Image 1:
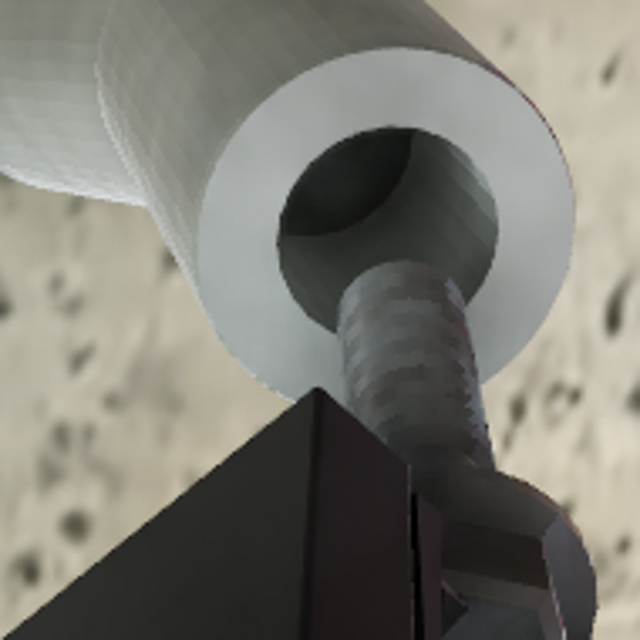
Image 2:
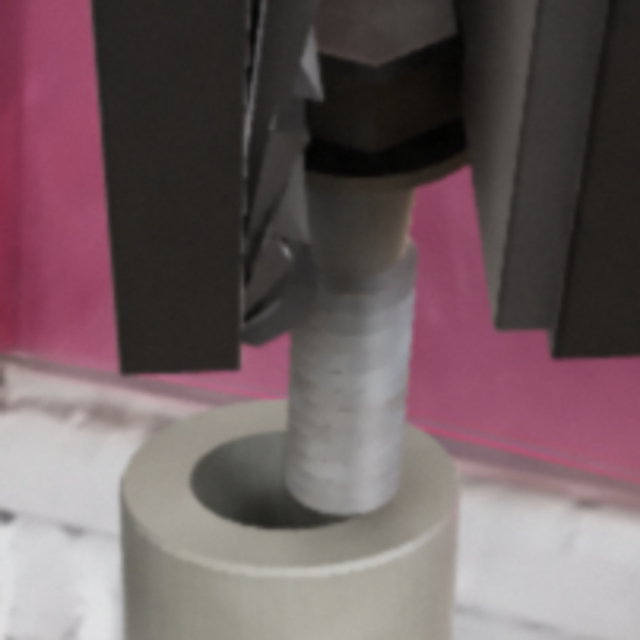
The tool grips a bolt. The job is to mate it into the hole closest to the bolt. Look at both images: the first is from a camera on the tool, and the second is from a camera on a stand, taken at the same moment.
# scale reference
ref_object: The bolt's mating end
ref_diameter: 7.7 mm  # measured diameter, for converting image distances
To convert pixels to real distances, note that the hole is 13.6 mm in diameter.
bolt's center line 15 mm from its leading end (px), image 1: (420, 446)
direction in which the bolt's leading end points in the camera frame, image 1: [-0.12, -0.40, 0.91]

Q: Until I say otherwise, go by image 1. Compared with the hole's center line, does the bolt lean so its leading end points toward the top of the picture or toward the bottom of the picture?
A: up
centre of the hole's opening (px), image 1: (388, 236)

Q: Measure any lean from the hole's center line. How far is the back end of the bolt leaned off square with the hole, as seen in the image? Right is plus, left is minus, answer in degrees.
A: -9.2°

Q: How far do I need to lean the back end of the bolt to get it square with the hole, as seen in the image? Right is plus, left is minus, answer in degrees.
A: 9.2°
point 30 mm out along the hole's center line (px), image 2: (292, 75)
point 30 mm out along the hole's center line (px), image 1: (522, 408)

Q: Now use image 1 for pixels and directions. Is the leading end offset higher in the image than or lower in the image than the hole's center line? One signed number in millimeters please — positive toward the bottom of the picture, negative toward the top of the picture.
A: +4.6

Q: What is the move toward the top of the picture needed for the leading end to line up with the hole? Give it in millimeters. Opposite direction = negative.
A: +4.6
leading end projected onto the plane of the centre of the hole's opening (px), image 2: (341, 499)
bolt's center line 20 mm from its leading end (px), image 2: (355, 246)
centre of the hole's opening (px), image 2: (287, 478)
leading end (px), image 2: (342, 475)
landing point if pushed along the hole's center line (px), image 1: (394, 308)
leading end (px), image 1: (401, 318)

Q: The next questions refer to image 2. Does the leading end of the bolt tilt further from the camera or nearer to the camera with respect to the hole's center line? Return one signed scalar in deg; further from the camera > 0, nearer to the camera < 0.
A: +12.8

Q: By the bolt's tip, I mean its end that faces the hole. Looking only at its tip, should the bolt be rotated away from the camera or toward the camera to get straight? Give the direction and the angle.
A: Toward the camera, 12.8°
